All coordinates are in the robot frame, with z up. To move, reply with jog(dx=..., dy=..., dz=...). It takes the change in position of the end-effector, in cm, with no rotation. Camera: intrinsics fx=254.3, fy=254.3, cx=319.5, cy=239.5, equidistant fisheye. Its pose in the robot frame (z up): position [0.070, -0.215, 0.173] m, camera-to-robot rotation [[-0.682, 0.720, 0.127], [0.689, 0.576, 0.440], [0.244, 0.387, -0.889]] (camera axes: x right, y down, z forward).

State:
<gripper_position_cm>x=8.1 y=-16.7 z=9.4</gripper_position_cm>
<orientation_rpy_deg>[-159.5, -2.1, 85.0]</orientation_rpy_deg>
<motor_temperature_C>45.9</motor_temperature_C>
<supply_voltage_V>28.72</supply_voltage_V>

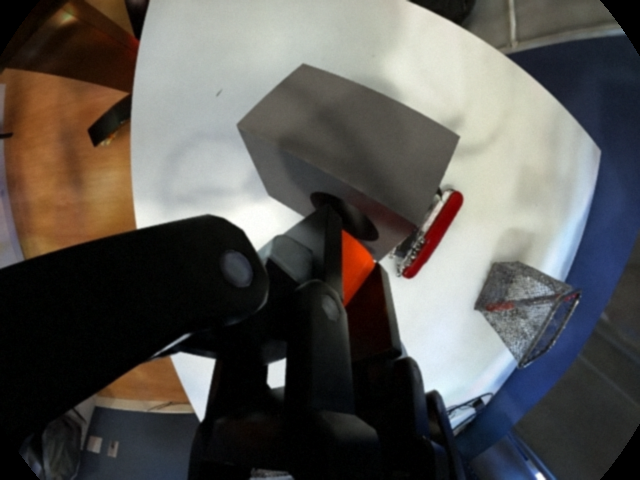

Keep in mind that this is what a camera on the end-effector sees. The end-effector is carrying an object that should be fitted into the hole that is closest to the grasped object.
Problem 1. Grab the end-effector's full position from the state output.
x=8.1 y=-16.7 z=9.4
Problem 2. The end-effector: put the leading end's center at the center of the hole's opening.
jog(dx=-0.7, dy=-0.8, dz=0.0)
